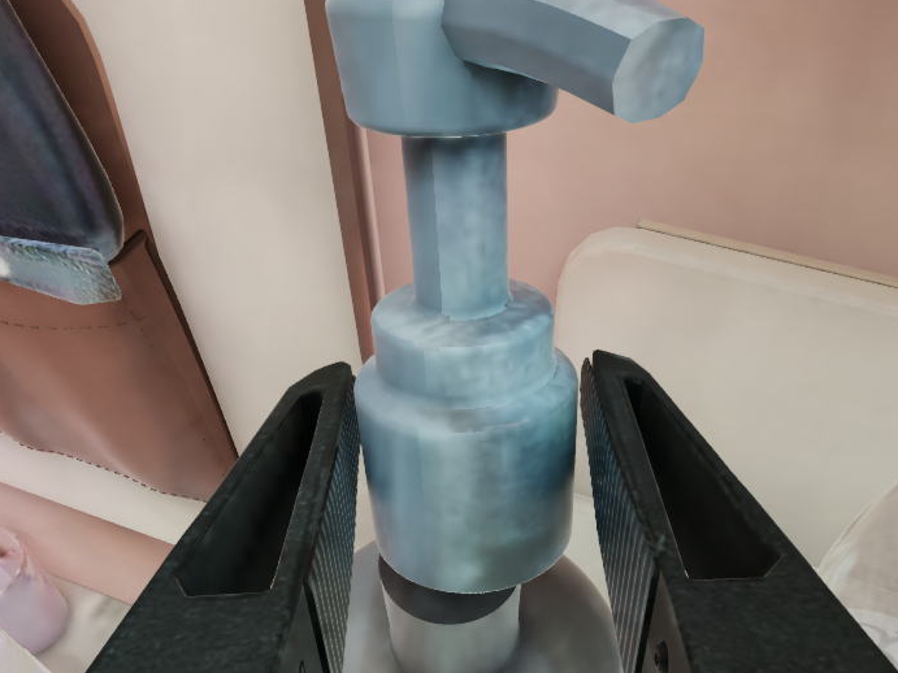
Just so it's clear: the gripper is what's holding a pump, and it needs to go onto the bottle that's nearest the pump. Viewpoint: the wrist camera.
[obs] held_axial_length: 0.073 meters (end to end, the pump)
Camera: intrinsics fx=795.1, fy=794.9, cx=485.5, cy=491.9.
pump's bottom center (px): [473, 528]
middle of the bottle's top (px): [450, 559]
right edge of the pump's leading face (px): [571, 523]
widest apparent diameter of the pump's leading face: 196 px
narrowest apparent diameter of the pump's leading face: 124 px
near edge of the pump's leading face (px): [476, 596]
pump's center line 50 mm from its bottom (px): [456, 185]
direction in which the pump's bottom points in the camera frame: [0.03, 0.80, 0.60]

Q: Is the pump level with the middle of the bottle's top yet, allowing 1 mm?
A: no
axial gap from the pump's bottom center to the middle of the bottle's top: 11.6 mm
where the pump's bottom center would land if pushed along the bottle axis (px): [473, 566]
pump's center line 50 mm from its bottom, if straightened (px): [471, 254]

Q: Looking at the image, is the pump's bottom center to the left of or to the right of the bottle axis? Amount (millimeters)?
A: right, 3.7 mm

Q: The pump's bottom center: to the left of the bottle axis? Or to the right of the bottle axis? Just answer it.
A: right

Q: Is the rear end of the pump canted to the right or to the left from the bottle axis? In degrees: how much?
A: left, 1°

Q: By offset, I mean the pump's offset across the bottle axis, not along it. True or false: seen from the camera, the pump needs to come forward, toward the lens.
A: False

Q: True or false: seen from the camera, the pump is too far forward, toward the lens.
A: True

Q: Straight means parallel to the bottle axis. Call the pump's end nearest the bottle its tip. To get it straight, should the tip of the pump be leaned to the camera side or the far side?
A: Lean it 18° to the far side.
